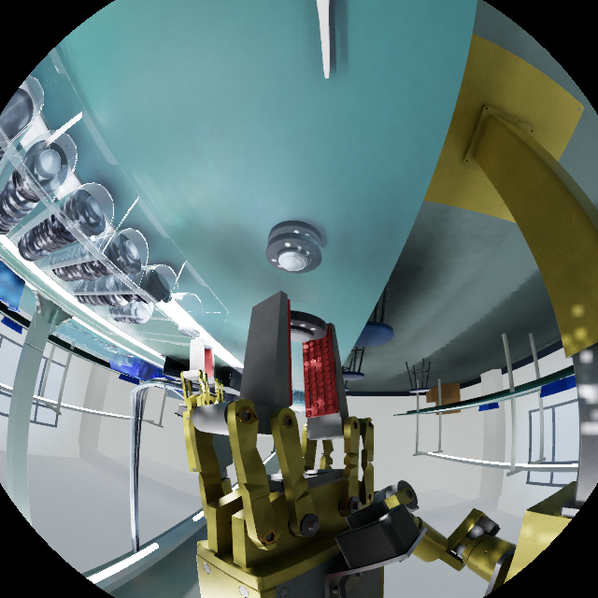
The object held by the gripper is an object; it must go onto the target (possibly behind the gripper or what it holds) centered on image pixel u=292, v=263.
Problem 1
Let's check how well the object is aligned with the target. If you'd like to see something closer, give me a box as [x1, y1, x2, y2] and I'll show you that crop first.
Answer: [220, 220, 370, 370]
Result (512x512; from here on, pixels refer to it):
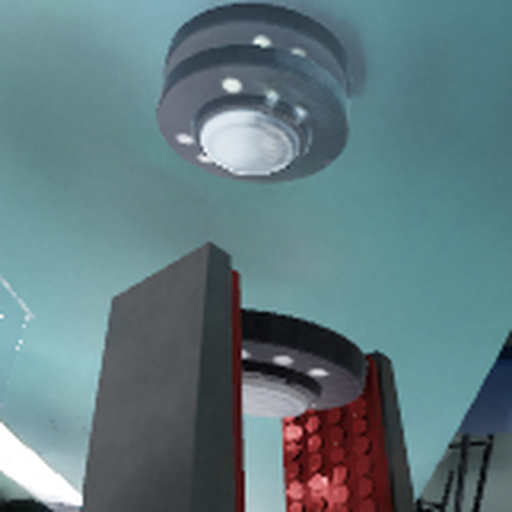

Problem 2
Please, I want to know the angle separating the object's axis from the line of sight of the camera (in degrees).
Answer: 70.4

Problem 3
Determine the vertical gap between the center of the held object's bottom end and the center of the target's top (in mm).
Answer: 35

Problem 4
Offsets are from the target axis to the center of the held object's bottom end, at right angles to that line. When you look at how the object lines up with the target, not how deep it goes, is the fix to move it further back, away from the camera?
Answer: No

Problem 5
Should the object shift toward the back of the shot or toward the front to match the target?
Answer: Toward the front

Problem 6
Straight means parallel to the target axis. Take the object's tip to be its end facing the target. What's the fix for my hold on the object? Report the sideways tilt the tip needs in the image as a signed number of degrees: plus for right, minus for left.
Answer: -3.3°

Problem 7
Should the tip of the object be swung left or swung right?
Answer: It should be swung left.

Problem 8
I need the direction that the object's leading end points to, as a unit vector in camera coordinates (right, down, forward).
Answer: [0.15, -0.89, 0.42]

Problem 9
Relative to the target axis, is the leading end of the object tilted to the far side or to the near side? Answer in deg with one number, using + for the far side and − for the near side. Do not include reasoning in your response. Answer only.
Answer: -2.9

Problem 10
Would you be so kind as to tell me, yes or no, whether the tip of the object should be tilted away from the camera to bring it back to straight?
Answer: Yes

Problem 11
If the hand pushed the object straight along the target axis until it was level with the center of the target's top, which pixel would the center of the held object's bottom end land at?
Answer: (280, 184)

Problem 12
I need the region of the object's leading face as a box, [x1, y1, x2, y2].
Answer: [161, 307, 367, 384]

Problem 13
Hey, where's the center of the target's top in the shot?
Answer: (249, 149)

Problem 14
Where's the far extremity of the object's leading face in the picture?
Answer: (258, 380)

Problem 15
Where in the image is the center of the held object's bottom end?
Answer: (263, 349)

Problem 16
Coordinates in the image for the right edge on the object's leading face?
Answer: (366, 366)

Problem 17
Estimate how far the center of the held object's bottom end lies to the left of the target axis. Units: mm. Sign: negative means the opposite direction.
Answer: -7
